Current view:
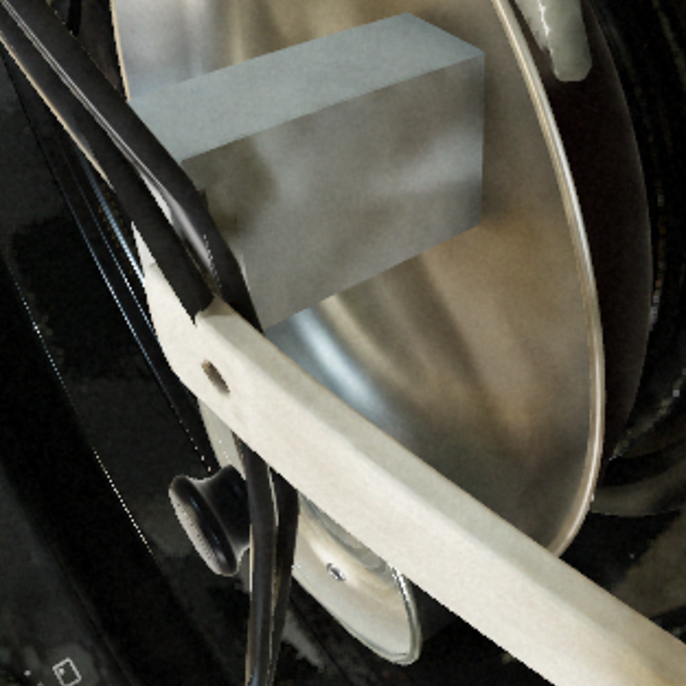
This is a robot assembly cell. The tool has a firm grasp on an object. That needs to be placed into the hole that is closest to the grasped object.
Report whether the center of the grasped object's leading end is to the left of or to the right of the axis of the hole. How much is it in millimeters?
15.0 mm left
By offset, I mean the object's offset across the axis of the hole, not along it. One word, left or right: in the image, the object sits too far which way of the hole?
left
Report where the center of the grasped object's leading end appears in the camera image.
(161, 305)
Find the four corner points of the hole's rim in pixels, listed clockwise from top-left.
(189, 193), (229, 177), (251, 302), (215, 319)
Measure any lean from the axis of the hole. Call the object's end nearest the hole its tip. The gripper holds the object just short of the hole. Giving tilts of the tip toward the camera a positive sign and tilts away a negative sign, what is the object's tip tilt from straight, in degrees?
+7°
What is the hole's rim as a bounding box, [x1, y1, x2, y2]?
[189, 177, 251, 319]
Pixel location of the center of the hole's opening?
(221, 251)
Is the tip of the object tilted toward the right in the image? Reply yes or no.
no
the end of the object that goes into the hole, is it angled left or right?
left
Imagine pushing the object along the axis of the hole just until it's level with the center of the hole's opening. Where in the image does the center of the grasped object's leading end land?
(159, 302)
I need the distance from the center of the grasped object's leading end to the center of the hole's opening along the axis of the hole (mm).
1.2
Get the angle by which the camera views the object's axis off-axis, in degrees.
47
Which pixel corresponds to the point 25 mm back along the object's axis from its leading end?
(243, 380)
